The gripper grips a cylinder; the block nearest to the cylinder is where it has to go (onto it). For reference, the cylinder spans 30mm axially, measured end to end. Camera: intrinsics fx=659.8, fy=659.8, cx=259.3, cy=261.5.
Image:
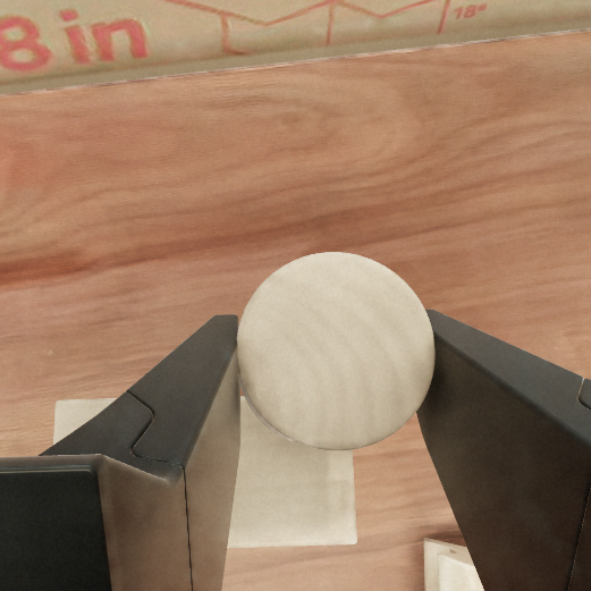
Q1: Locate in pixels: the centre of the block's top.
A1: [203, 471]
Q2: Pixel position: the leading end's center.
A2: [315, 366]
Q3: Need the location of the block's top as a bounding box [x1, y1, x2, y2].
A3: [46, 392, 358, 554]
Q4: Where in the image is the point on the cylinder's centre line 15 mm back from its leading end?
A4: [324, 359]
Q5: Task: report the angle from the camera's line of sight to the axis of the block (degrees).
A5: 6
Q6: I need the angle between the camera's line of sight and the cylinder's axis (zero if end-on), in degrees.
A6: 7
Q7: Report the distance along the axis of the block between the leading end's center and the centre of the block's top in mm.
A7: Can't tell exactly when looking along the axis: probably 9 to 24 mm. A look from the side would help.
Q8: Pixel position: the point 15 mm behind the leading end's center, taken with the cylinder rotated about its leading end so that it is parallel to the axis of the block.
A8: [325, 360]
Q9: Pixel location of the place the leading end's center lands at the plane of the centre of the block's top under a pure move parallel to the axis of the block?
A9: [308, 371]
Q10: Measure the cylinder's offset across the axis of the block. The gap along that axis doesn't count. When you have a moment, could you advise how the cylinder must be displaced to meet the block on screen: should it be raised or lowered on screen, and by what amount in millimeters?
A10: Lowered, 20 mm
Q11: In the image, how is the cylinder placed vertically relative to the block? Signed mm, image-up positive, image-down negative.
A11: +20 mm
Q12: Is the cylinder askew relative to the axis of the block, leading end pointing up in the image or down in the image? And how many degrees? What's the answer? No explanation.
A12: 0°
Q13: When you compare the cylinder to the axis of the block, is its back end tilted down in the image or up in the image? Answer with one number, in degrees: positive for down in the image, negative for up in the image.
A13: 0
